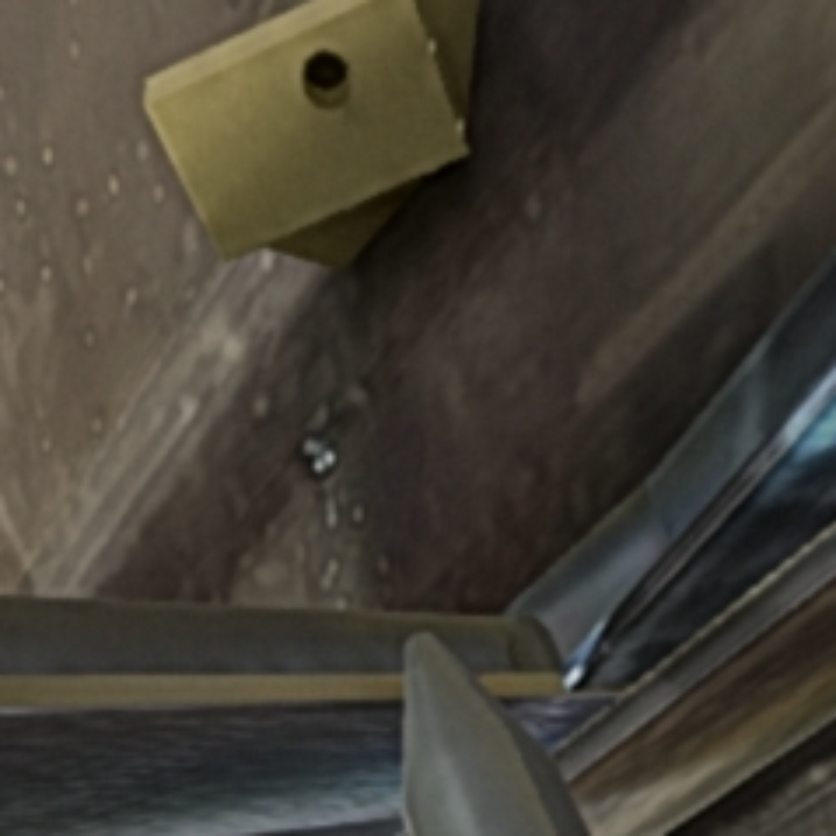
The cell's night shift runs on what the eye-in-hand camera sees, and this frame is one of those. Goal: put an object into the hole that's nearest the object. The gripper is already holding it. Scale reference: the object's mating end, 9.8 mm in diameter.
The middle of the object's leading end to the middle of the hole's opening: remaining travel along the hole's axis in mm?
Can't tell exactly when looking along the axis: about 210 to 250 mm. A look from the side would help.
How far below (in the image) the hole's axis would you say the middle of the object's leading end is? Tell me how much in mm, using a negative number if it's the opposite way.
0
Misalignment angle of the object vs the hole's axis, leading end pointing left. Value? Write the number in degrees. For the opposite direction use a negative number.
7
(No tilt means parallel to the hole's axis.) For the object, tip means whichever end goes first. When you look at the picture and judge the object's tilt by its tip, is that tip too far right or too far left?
The tip is too far left.
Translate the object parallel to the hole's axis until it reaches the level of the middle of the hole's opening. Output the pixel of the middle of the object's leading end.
[328, 82]
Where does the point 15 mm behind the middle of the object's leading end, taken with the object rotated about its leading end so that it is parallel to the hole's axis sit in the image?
[432, 715]
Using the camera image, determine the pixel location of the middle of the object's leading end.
[420, 644]
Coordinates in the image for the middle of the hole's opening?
[327, 80]
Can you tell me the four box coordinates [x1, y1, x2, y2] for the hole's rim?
[301, 50, 352, 110]
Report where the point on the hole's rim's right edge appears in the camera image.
[352, 79]
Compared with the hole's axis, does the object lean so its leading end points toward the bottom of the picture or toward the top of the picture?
down
